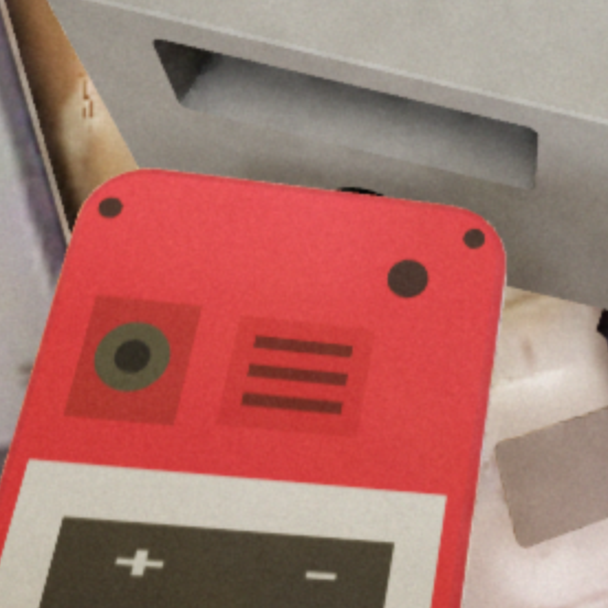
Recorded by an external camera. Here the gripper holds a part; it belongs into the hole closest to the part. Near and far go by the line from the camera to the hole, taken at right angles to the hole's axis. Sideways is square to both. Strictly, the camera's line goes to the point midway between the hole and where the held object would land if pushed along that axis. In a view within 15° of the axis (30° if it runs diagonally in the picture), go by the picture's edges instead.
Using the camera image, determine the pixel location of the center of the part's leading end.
(317, 201)
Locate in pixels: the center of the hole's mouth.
(352, 117)
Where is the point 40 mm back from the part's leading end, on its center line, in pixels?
(243, 560)
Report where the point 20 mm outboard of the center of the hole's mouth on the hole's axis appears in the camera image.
(287, 252)
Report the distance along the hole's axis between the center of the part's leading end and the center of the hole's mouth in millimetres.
11.7 mm
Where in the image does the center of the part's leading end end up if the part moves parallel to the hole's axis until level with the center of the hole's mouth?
(353, 126)
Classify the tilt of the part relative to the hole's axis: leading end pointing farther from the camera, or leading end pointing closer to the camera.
Closer
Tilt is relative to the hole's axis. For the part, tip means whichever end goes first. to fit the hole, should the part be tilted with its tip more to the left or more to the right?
right
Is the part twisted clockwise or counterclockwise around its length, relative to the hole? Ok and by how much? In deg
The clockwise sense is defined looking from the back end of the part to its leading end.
Clockwise, 3 degrees
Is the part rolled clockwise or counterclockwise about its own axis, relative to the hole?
Clockwise
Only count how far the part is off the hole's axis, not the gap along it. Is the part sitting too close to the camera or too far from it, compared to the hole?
Too far
